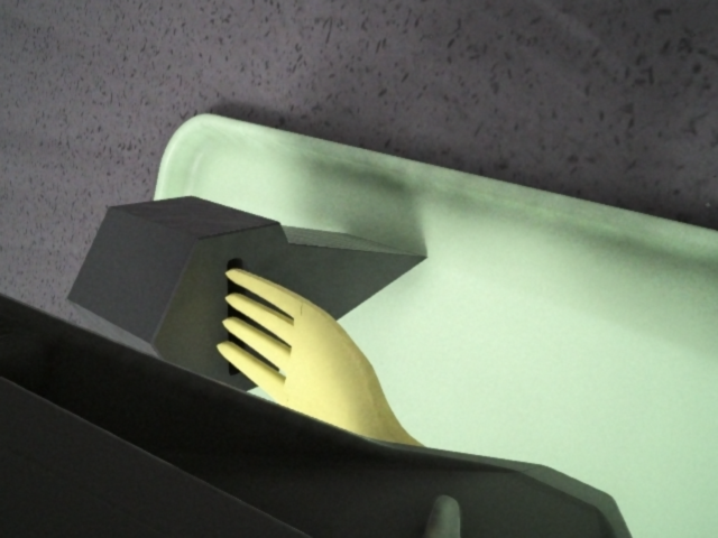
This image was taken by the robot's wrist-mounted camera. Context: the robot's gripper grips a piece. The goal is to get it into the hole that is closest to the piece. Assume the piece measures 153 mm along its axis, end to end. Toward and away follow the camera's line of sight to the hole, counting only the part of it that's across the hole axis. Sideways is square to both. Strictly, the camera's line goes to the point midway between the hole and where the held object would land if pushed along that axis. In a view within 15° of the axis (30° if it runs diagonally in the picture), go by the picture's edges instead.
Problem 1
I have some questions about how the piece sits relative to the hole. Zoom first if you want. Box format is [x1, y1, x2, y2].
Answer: [120, 178, 480, 538]
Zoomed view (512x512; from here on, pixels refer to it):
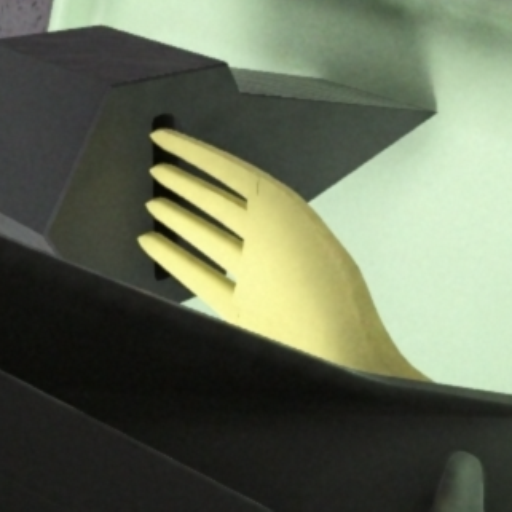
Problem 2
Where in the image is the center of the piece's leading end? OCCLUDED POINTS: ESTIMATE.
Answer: [152, 185]
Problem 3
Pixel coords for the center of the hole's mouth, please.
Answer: [172, 196]
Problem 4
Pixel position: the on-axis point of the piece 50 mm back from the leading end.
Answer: [409, 349]
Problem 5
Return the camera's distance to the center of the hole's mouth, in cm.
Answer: 16.0 cm
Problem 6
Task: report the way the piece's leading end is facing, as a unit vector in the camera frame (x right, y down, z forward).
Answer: [-0.76, -0.39, 0.53]
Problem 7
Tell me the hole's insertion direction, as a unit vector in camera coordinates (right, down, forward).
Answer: [-0.76, -0.25, 0.60]
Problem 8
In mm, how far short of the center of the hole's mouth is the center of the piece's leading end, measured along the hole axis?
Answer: 2.3 mm
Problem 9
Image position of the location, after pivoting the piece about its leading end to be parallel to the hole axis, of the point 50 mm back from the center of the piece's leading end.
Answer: [413, 300]
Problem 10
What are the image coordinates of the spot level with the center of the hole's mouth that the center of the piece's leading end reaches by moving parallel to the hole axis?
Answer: [142, 181]
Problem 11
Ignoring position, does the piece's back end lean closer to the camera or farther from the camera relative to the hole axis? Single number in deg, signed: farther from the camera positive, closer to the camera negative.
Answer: 6
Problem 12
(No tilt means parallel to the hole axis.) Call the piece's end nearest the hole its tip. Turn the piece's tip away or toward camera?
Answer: away
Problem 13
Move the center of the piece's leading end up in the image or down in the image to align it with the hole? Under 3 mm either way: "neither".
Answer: neither
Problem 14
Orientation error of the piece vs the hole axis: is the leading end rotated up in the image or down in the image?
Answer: Up
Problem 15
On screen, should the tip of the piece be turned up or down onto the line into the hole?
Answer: down
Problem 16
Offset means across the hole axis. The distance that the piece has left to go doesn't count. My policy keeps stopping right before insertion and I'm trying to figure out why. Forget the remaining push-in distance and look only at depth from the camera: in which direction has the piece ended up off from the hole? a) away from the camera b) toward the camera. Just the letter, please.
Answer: b
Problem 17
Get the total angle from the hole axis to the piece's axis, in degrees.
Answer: 9°
